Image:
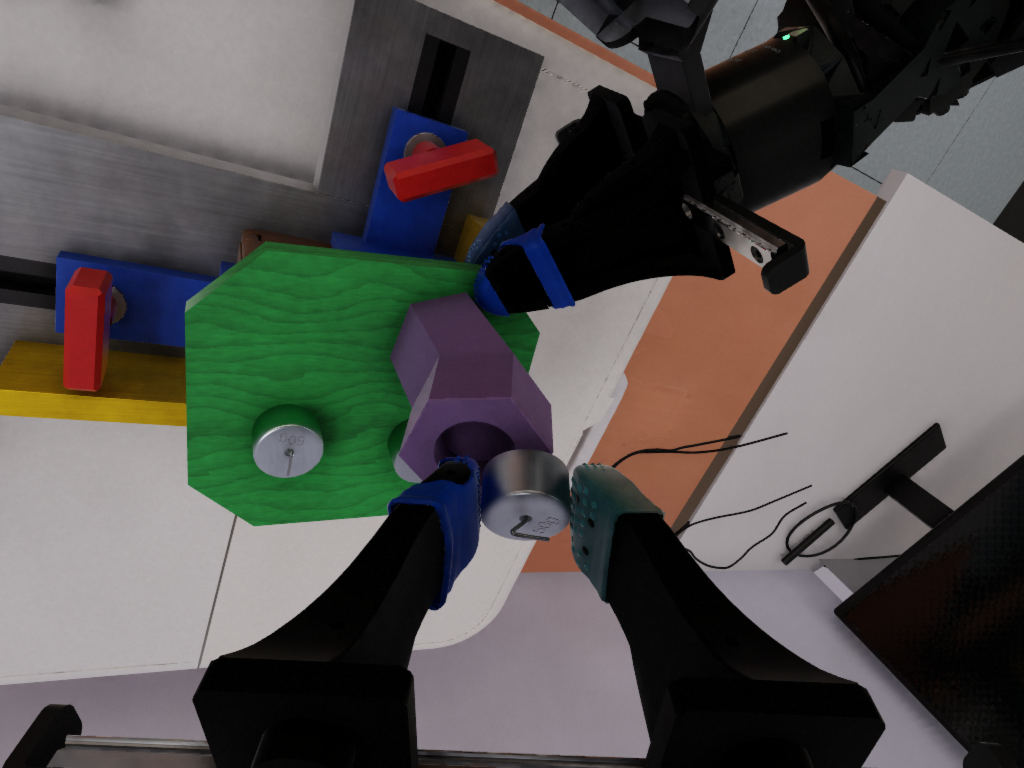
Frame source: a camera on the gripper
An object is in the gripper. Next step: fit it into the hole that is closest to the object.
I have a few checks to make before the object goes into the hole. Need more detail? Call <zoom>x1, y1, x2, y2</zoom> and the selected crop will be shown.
<zoom>310, 290, 670, 650</zoom>
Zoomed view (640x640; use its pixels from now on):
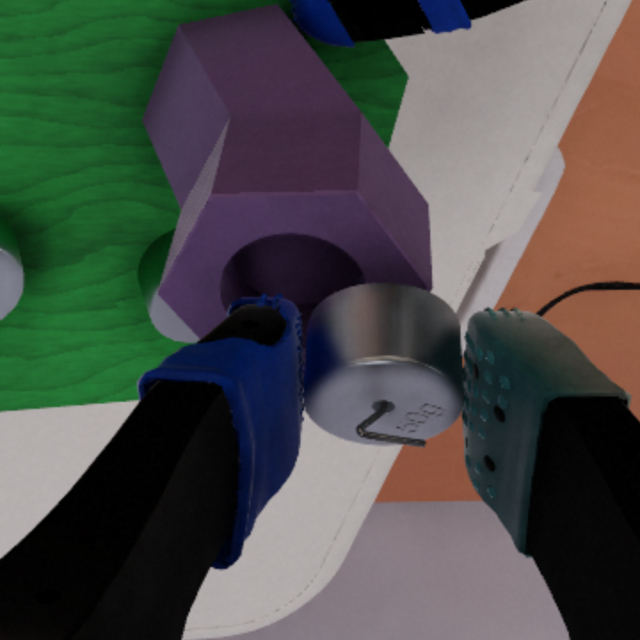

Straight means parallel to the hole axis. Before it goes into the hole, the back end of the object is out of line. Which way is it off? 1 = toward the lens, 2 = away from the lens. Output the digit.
2

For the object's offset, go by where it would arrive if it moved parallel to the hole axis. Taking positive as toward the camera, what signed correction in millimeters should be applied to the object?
-2.9 mm
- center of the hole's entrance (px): (293, 293)
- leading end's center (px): (383, 326)
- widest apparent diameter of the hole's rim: 148 px
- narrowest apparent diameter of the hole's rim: 114 px
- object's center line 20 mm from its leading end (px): (383, 437)
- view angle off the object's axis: 55°
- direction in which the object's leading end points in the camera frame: [0.02, -0.72, 0.69]
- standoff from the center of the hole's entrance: 10.4 mm
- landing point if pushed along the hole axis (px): (384, 285)
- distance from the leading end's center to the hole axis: 15.5 mm
